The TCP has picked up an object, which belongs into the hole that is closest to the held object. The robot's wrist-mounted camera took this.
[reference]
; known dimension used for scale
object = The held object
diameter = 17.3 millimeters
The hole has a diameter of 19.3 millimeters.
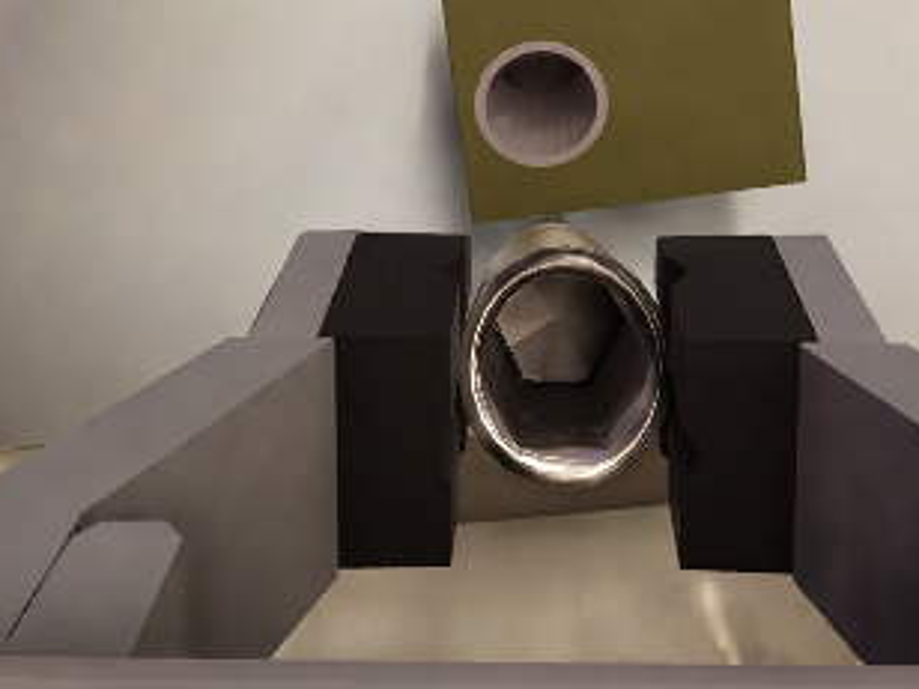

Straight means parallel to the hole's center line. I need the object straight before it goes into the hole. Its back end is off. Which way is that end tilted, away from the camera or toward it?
Toward the camera.
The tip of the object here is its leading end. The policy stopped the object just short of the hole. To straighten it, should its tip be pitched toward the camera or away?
Its tip should be pitched toward the camera.
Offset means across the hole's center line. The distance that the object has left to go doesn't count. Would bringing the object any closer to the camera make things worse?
No
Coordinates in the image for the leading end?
[550, 294]
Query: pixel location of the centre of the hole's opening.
[541, 104]
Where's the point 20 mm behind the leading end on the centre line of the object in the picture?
[554, 314]
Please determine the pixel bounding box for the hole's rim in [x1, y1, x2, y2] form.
[484, 50, 597, 157]
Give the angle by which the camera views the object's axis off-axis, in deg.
6
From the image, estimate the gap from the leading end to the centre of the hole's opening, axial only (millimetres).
41.4
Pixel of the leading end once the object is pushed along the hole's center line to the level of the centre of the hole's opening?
[543, 147]
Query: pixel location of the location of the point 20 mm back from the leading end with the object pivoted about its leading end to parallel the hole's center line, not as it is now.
[556, 408]
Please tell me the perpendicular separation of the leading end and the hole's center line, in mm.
7.9
